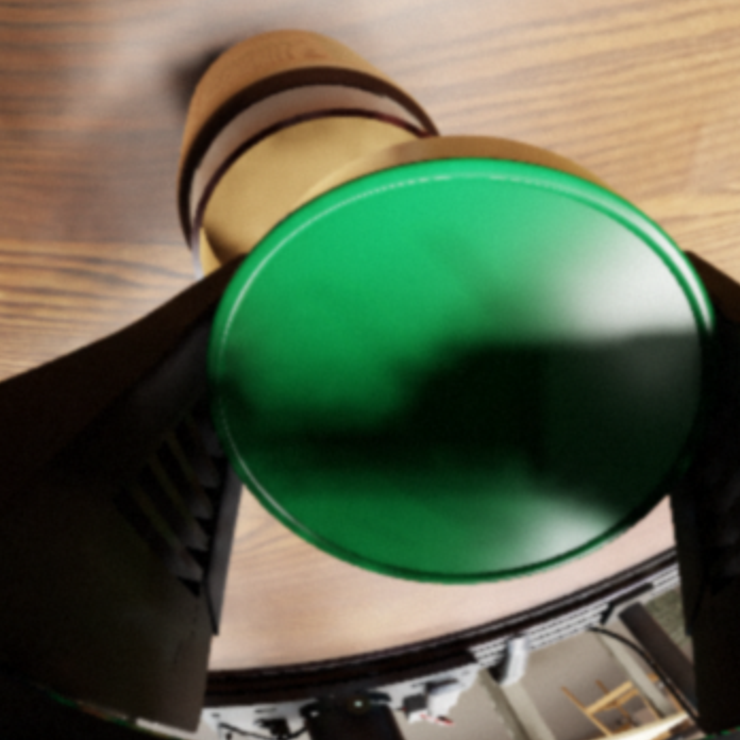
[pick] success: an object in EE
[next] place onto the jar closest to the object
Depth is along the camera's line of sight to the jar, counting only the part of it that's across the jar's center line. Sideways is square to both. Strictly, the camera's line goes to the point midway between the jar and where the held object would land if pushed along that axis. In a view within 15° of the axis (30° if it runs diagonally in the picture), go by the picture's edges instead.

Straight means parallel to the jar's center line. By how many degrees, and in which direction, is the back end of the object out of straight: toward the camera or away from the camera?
21°, toward the camera
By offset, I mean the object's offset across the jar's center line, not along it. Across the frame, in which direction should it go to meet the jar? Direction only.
left
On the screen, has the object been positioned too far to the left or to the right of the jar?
It has been positioned too far to the right.
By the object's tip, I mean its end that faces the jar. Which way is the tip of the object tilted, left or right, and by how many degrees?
Right, 14 degrees
